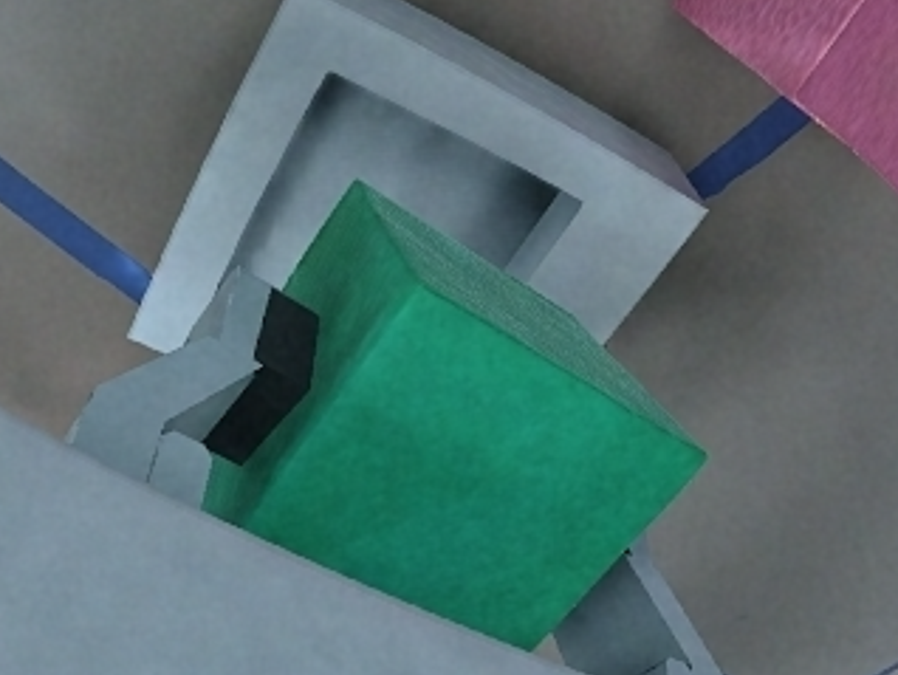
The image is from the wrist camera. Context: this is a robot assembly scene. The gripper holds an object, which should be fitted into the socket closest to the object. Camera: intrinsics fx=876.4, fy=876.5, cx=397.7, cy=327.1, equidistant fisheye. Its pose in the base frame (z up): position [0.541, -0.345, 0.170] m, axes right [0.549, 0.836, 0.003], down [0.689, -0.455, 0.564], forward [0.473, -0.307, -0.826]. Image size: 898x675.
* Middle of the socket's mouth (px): [385, 260]
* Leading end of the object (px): [386, 371]
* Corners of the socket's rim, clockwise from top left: [328, 68], [585, 202], [431, 413], [201, 315]
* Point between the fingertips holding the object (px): [426, 409]
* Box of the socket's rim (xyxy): [201, 68, 585, 413]
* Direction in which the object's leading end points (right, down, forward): [-0.15, -0.37, 0.92]
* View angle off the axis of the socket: 30°
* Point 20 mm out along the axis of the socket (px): [384, 320]
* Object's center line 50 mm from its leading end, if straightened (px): [384, 603]
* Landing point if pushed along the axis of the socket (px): [387, 305]
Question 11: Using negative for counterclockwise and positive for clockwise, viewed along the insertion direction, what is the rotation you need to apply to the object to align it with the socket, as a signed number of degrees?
-7°
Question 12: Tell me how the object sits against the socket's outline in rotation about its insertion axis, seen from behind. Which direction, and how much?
Clockwise, 7 degrees
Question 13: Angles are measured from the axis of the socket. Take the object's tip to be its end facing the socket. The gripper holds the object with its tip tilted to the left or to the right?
The tip is tilted to the left.
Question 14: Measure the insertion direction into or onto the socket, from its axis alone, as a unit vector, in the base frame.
[0.00, 0.00, -1.00]
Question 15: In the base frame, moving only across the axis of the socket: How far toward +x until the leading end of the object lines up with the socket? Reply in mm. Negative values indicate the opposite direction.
-8.6
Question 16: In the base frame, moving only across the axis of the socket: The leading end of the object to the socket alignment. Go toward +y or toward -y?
+y
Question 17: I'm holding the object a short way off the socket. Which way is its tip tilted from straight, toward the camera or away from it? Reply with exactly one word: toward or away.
away
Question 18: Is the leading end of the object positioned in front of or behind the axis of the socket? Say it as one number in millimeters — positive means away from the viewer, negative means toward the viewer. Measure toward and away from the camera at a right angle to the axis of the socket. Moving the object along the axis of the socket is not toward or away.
10.1
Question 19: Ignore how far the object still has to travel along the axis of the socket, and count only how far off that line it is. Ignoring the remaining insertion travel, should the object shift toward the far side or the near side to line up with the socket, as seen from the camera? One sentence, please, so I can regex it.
It should shift toward the near side.
